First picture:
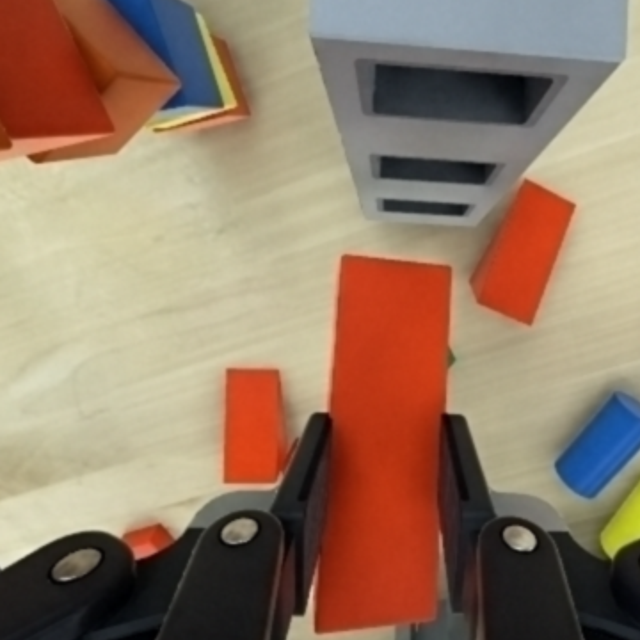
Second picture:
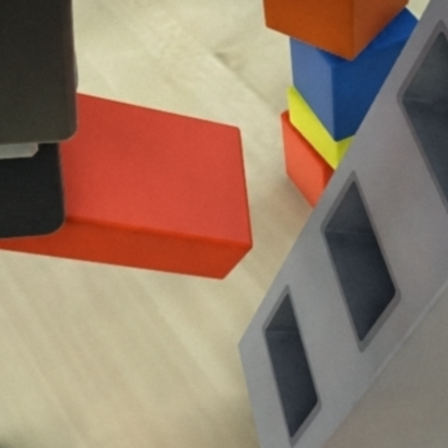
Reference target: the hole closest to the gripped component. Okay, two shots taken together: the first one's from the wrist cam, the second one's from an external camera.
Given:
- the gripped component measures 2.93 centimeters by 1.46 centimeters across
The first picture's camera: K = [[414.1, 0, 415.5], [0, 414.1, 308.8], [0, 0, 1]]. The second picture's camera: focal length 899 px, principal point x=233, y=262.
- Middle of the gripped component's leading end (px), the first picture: x=393, y=264
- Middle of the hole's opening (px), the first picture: x=434, y=171
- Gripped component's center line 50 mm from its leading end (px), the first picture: x=382, y=453
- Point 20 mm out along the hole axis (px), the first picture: x=431, y=242
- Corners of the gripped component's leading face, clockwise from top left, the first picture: x=341, y=252, x=453, y=265, x=436, y=274, x=337, y=263
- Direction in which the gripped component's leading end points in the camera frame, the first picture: [0.05, -0.99, 0.10]
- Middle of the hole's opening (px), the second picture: x=357, y=259
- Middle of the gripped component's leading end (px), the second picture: x=232, y=203
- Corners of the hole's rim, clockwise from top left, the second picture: x=354, y=178, x=396, y=293, x=360, y=343, x=323, y=230
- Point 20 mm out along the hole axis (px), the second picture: x=270, y=251
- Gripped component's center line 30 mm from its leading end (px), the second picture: x=92, y=178
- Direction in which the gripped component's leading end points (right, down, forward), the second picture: [0.90, 0.13, 0.41]
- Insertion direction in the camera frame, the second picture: [0.93, 0.08, 0.36]
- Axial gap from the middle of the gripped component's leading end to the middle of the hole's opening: 27.2 mm
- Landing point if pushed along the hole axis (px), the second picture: x=349, y=215
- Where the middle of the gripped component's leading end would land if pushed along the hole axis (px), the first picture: x=398, y=165

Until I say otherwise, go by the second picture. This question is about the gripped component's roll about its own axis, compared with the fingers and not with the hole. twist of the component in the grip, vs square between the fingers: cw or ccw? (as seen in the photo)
cw

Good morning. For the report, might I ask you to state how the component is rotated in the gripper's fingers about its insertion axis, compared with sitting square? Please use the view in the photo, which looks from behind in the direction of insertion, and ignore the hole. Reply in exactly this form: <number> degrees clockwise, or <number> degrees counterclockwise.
12 degrees clockwise

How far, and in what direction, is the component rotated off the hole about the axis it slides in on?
12 degrees clockwise

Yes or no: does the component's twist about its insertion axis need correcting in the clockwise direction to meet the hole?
No

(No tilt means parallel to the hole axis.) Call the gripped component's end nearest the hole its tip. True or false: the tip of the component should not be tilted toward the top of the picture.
False

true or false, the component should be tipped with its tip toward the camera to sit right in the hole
true

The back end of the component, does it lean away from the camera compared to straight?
No

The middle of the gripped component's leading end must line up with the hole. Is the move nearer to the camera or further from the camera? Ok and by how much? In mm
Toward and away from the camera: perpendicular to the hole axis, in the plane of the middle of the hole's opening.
Nearer, 5.4 mm

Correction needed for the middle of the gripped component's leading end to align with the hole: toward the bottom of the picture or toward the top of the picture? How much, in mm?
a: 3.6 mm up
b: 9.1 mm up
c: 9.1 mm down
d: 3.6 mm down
c

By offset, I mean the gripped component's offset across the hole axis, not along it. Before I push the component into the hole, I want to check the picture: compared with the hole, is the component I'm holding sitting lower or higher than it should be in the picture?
higher

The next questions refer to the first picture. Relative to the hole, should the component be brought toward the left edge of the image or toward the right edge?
It should be brought toward the right edge.

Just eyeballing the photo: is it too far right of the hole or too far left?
It's too far left.
